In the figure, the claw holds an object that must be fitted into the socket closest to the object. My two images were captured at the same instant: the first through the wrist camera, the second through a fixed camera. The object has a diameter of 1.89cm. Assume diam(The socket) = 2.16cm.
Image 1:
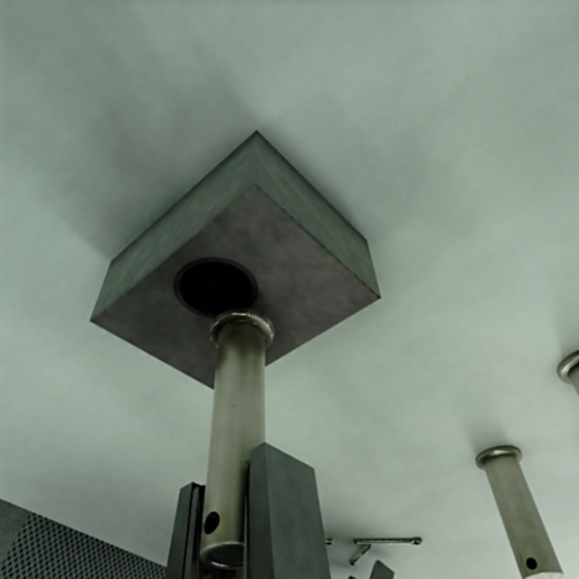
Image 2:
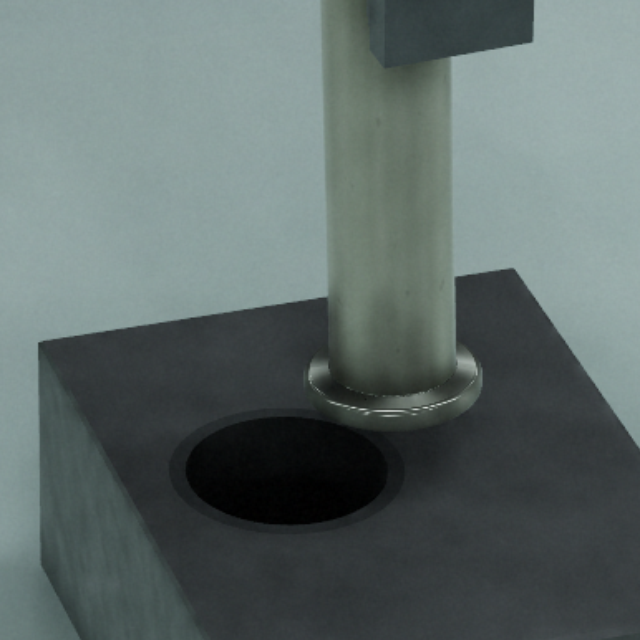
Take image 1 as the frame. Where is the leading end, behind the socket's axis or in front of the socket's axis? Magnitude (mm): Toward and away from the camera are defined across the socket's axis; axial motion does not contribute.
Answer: 7.8 mm behind
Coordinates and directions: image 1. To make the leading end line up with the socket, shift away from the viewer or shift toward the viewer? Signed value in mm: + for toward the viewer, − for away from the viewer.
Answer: 7.8
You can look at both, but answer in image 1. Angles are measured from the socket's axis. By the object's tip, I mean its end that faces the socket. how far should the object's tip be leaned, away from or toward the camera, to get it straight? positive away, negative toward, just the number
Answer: -3°
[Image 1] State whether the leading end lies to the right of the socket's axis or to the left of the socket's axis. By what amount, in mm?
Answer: 8.6 mm right
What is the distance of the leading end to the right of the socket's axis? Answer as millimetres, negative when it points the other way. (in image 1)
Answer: 8.6
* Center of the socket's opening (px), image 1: [216, 289]
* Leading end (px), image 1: [242, 329]
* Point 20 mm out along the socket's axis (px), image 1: [210, 341]
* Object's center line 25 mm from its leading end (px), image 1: [239, 398]
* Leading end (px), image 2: [393, 389]
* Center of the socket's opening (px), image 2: [286, 470]
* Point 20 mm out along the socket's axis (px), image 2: [289, 309]
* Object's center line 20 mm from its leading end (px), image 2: [389, 223]
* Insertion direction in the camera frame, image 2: [-0.01, 0.83, 0.56]
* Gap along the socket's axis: 8.3 mm
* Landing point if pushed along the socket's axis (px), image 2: [391, 455]
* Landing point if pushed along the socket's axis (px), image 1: [243, 309]
